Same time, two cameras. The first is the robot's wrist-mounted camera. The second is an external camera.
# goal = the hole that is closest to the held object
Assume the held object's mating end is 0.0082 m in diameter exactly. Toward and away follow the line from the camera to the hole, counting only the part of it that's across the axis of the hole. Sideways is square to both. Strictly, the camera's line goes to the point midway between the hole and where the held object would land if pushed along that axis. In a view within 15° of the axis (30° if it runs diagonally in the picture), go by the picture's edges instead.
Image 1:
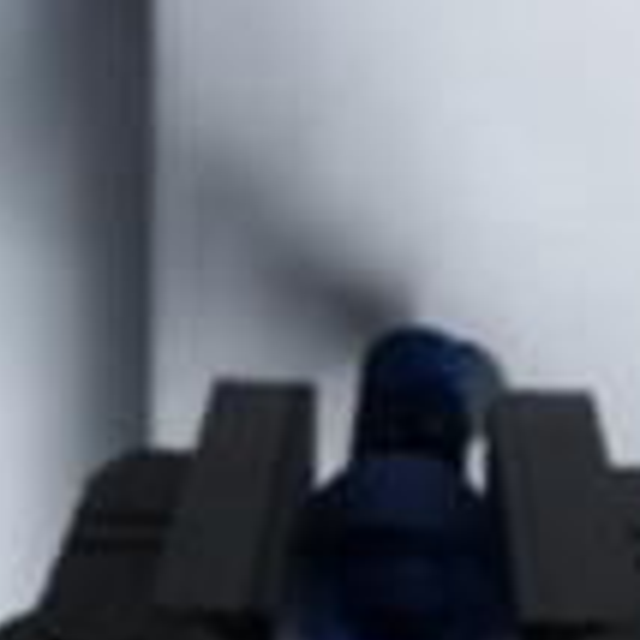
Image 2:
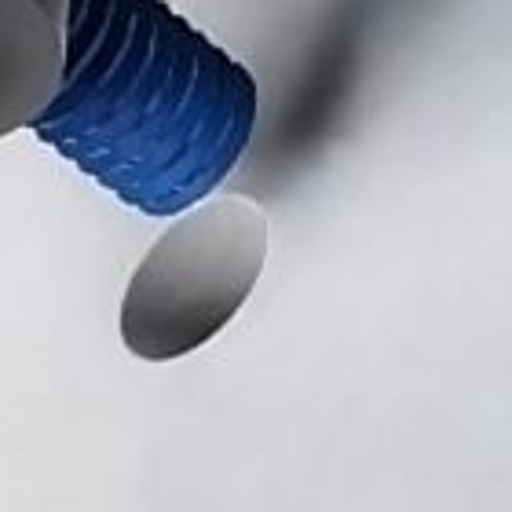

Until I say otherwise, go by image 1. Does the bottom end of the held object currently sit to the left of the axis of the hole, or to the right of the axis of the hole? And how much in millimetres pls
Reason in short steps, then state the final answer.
Leading end at (416, 373), hole at (447, 393)
Gap along the axis ≈ 5.3 mm
Pushed straight in, it lands at (421, 338)
Its miss has a component of 32.2 px left
Scale that way ≈ 13.27 px/mm
Offset = 32.2 / 13.27 = 2.4 mm
Answer: Left, 2.4 mm

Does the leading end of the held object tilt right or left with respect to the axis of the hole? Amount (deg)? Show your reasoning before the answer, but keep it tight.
Leading end at (416, 373)
20 mm back along its center line: (400, 533)
If it were straight, that would be at (397, 525)
The difference has a component of 4.2 px right
At about 15.39 px/mm, that's 4.2 / 15.39 = 0.3 mm
Its back end leans asin(0.3 / 20) = 1° that way, so its leading end points left
Answer: Left, 1°

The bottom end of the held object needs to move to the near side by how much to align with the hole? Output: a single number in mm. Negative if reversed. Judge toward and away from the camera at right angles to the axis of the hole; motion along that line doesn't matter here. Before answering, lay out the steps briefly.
Image 1: leading end at (416, 373), hole at (447, 393)
Image 2: leading end at (192, 141), hole at (190, 275)
Let g be the gap along the axis, d the offset away from image 1's camera, and s the offset to the right in image 1
s ≈ -2.4 mm
In image 1 it looks -1.2 mm out along the axis: 0.5 g + 0.87 d + 0.01 s = -1.2
In image 2 it looks 3.7 mm out along the axis: 0.83 g + 0.38 d - 0.41 s = 3.7
Solving: g = 5.3 mm, d = -4.4 mm
Answer: -4.4
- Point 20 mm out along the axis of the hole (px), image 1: (432, 541)
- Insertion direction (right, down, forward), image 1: [0.05, -0.32, 0.95]
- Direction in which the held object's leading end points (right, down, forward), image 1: [0.04, -0.34, 0.94]
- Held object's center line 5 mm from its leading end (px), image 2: (116, 82)
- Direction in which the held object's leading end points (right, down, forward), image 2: [0.73, 0.53, 0.43]
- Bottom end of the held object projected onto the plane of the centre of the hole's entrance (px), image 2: (265, 203)
